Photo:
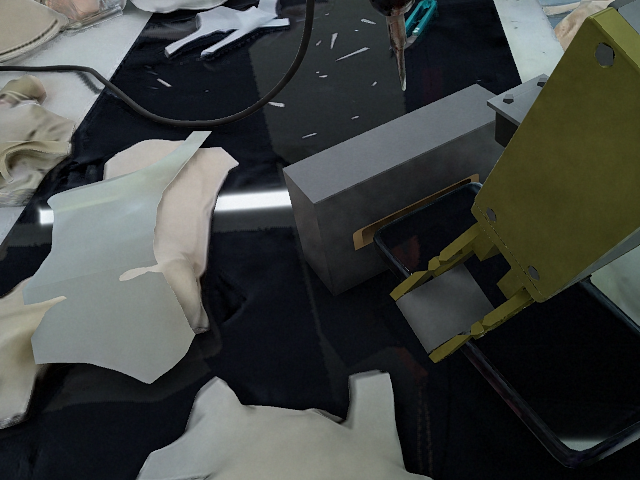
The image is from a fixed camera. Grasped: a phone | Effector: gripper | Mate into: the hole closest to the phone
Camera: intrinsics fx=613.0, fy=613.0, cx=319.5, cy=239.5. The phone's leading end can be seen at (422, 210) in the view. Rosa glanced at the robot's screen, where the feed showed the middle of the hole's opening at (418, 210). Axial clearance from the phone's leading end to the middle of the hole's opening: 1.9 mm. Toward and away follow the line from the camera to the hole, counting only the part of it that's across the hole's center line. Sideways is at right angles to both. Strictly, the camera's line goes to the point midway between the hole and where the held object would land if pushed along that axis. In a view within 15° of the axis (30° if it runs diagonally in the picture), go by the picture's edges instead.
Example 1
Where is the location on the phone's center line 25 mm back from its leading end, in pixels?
(448, 235)
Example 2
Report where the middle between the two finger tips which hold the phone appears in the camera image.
(499, 297)
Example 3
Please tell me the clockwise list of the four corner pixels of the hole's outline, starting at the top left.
(361, 230), (471, 176), (471, 192), (363, 245)
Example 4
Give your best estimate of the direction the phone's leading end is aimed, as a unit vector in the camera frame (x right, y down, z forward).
[-0.47, -0.61, 0.64]
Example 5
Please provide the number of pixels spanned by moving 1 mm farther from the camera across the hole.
1.1
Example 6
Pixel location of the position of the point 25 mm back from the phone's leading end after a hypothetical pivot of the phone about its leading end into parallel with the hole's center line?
(448, 233)
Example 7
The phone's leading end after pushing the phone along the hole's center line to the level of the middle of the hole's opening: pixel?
(421, 208)
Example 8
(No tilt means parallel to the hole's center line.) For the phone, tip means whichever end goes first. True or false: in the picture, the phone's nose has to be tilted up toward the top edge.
False
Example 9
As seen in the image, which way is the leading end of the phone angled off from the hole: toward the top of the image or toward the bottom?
top
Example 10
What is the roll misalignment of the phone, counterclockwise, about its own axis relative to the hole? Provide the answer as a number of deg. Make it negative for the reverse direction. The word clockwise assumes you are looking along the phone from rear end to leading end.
+2
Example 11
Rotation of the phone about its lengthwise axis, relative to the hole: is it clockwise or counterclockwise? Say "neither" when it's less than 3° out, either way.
neither
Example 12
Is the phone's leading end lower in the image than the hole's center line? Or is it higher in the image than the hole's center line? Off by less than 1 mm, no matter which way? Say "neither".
higher
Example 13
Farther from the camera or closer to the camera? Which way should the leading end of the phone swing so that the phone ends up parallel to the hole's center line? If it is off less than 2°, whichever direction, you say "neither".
farther
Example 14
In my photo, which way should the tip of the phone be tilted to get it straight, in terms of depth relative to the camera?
Away from the camera
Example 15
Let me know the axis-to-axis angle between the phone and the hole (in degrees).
5
